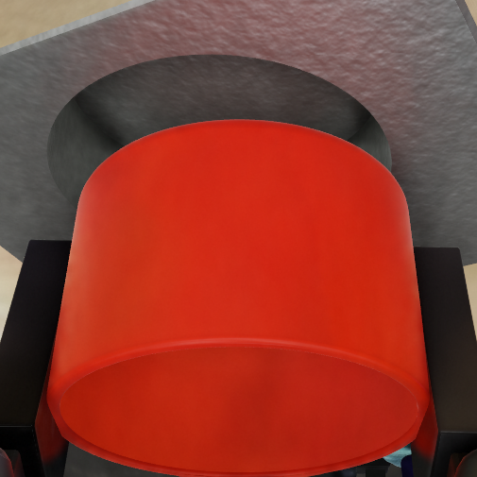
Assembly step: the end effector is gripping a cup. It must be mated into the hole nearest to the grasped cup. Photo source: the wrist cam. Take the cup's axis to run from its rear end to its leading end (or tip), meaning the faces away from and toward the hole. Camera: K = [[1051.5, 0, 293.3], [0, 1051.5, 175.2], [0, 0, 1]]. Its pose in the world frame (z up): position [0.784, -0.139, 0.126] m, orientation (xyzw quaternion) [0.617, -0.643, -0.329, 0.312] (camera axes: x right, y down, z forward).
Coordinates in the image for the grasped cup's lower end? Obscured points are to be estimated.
[244, 206]

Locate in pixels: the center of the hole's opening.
[220, 170]

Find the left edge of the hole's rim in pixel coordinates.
[47, 162]

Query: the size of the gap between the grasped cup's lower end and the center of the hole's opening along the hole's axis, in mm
3.6 mm

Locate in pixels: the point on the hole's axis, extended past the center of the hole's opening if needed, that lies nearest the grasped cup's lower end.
[219, 189]

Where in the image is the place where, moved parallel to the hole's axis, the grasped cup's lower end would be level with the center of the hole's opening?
[245, 187]

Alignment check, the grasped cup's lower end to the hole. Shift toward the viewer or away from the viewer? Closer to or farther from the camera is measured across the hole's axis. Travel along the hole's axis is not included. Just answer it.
toward

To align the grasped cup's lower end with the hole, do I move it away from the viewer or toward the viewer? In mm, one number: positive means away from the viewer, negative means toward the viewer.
-4.4

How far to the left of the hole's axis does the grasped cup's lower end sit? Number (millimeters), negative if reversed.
-4.0

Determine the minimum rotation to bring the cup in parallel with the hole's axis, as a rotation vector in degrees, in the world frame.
[-1, 3, 0]

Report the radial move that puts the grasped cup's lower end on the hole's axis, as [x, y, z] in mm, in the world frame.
[4.8, 3.4, 0.0]

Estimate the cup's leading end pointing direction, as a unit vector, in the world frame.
[0.05, 0.01, -1.00]

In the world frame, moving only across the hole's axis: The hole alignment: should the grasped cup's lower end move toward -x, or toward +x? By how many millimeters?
+x, 4.8 mm

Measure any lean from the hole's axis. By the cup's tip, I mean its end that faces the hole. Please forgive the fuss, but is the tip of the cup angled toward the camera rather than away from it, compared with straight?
Yes
